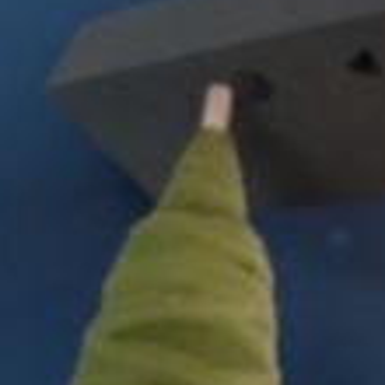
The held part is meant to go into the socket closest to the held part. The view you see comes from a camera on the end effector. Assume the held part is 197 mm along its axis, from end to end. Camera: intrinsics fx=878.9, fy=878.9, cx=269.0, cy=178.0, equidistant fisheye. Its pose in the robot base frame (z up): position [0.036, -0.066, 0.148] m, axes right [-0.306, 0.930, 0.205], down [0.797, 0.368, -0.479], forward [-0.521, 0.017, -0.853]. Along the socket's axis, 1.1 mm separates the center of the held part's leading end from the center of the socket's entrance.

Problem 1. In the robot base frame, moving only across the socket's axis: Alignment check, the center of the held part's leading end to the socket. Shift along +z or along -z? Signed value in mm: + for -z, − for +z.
-3.2

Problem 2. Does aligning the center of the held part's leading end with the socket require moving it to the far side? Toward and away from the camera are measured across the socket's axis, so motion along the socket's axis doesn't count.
no

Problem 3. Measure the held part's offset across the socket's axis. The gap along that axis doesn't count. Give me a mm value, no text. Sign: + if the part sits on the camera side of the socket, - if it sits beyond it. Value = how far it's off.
-3.5

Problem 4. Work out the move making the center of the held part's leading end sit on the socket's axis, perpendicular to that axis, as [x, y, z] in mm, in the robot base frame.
[0.0, 4.9, 3.2]

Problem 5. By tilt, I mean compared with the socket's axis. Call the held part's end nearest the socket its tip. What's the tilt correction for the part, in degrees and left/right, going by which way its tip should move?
12.5° right

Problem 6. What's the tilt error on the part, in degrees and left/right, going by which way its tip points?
12.5° left

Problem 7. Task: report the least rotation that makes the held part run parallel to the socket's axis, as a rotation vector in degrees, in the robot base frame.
[0, 1, -13]
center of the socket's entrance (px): (250, 85)
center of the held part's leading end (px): (220, 90)
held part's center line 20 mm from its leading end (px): (205, 185)
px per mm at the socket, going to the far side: 3.4
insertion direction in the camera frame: [0.31, -0.80, 0.52]
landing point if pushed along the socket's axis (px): (222, 85)
